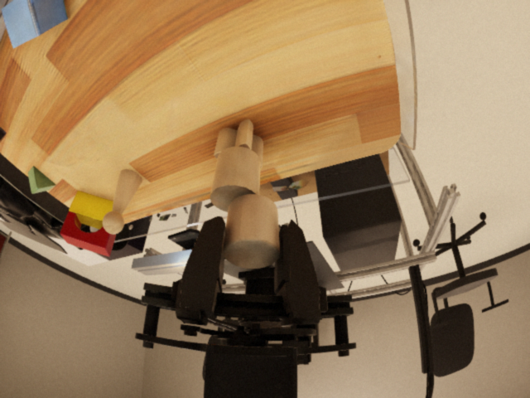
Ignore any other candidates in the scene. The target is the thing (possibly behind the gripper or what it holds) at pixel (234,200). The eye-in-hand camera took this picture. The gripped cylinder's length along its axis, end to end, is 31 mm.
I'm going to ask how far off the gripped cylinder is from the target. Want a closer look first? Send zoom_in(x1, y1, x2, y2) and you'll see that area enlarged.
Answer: zoom_in(160, 140, 300, 280)
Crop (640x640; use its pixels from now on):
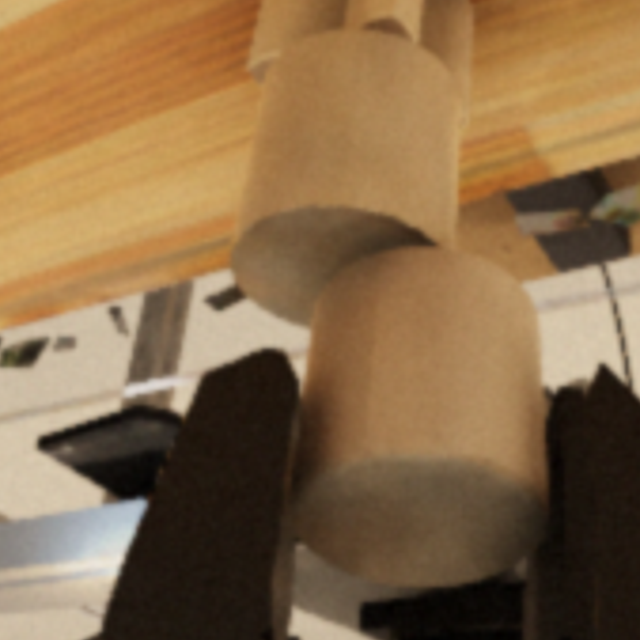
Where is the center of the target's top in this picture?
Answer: [340, 275]
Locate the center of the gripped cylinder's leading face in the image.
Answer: [426, 324]
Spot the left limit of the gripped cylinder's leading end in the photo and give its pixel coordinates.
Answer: [313, 315]
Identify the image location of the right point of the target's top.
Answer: [454, 285]
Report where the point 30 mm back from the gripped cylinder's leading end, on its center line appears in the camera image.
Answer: [417, 523]
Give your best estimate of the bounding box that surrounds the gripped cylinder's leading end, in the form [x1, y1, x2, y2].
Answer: [313, 241, 539, 395]
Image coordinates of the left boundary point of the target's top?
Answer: [228, 266]
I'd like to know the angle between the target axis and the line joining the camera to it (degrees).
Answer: 56°
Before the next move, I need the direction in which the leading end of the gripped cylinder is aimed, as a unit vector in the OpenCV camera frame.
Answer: [0.00, -0.70, 0.72]
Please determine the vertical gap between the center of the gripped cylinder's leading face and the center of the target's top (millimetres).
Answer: 4 mm
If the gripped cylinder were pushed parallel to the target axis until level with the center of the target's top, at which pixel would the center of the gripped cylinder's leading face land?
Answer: [427, 300]
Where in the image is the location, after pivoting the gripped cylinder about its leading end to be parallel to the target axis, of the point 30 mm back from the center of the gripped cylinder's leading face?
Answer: [414, 546]
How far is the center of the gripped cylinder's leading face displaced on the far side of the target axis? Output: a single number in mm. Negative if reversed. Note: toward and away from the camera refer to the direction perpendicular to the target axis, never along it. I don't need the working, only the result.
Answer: 4
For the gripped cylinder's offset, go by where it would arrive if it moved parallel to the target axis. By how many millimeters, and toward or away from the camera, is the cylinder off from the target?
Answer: 4 mm away from the camera.
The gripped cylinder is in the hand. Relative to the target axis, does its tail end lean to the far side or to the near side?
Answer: Near side
